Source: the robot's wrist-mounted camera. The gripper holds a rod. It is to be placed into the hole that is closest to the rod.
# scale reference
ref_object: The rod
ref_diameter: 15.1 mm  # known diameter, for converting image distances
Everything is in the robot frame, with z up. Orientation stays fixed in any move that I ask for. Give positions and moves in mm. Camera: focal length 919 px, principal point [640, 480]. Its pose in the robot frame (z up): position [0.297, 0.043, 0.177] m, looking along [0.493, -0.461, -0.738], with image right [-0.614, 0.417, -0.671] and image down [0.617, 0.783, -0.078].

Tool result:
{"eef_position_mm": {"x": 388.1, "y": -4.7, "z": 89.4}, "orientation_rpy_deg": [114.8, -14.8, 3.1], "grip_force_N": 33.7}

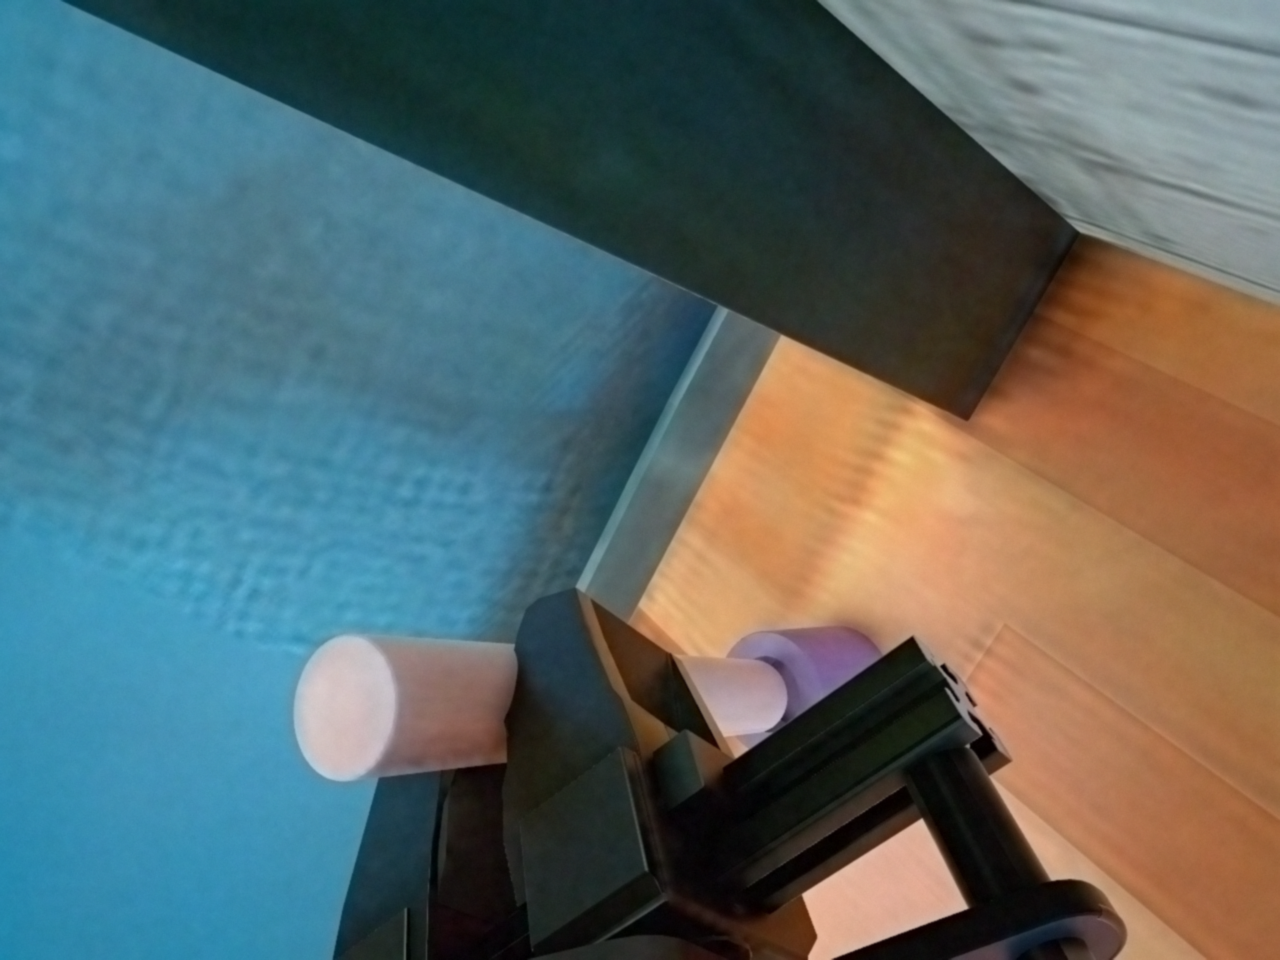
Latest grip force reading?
33.7 N
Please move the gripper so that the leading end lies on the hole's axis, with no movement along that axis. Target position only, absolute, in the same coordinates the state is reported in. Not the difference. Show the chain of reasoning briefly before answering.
Now at {"x": 388.1, "y": -4.7, "z": 89.4}
Move by {"x": 0.3, "y": -0.1, "z": 0.0}
x: 388.1 + 0.3 = 388.4
y: -4.7 - 0.1 = -4.8
z: 89.4 + 0.0 = 89.4
Answer: {"x": 388.4, "y": -4.8, "z": 89.4}
